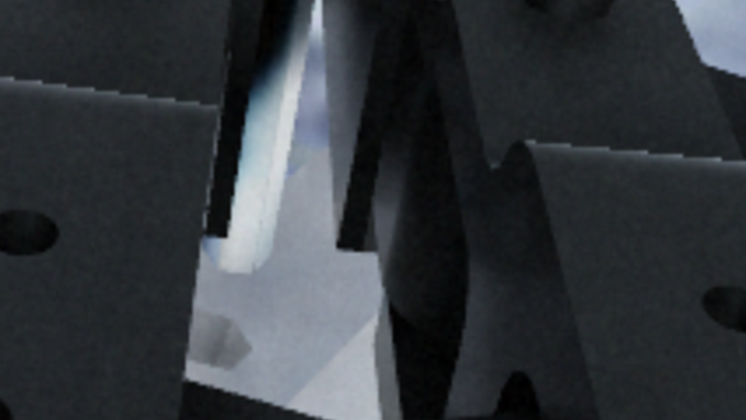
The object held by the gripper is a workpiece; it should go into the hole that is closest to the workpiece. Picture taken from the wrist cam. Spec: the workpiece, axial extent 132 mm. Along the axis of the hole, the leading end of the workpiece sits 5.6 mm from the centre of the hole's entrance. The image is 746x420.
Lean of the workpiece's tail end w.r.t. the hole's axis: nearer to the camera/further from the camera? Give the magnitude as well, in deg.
Nearer, 5°
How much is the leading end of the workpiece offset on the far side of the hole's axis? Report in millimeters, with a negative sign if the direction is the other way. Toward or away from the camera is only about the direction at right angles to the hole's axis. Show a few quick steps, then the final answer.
Leading end at [236, 251], hole at [211, 338]
Gap along the axis ≈ 5.6 mm
Pushed straight in, it lands at [218, 298]
Its miss has a component of 39.9 px further from the camera
Scale that way ≈ 7.64 px/mm
Offset = 39.9 / 7.64 = 5.2 mm
Final answer: +5.2
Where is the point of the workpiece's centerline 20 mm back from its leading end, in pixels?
[265, 68]
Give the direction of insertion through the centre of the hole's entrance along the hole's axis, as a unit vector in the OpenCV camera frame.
[-0.31, 0.82, 0.48]
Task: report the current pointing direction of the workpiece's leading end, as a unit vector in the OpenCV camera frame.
[-0.15, 0.83, 0.55]
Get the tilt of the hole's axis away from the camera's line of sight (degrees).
49°
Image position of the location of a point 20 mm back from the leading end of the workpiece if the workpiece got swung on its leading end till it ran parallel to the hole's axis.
[305, 68]
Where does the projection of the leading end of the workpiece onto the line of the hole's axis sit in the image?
[229, 290]
